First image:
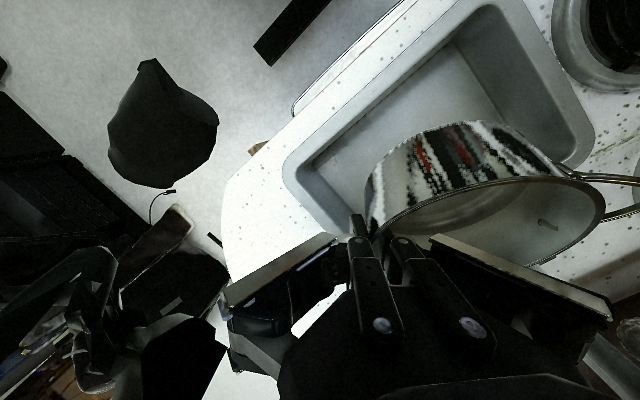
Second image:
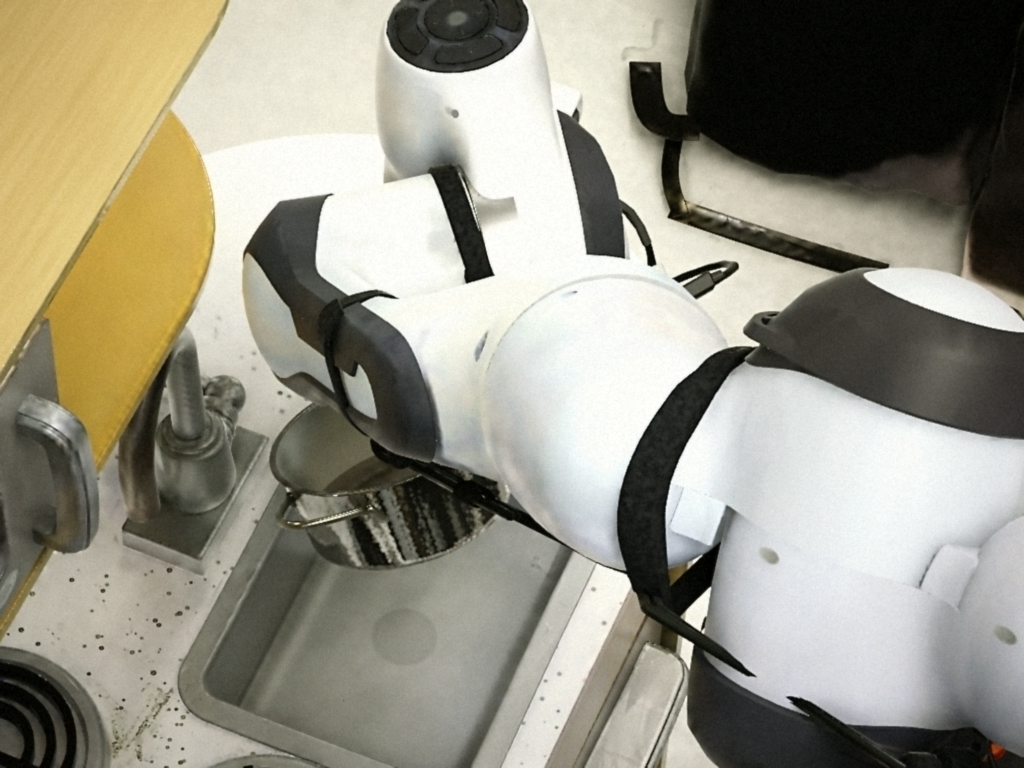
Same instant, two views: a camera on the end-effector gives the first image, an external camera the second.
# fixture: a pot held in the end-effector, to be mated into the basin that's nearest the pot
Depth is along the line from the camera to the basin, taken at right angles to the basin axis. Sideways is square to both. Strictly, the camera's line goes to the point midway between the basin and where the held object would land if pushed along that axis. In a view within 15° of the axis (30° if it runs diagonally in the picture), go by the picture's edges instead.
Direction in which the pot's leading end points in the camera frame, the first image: [-0.01, -0.78, 0.63]
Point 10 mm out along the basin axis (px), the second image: x=407, y=569
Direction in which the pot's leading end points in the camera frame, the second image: [0.29, 0.84, 0.46]
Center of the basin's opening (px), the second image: x=407, y=578
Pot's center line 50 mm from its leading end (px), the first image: x=459, y=234
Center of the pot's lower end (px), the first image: x=436, y=180
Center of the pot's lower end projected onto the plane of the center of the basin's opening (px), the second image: x=415, y=566
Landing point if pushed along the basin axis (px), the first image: x=417, y=167
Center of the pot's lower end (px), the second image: x=415, y=519
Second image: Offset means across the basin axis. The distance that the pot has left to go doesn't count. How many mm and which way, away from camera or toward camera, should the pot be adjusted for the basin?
8.0 mm toward the camera.
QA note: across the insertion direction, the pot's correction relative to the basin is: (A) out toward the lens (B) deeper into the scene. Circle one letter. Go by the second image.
A
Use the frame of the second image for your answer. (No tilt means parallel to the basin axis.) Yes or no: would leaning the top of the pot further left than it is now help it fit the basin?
no
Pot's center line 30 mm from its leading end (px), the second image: x=399, y=474
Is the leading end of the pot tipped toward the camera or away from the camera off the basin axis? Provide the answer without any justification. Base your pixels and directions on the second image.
Toward
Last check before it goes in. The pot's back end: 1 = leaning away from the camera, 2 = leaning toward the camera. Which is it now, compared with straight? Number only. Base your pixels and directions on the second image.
1
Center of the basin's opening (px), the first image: x=426, y=162
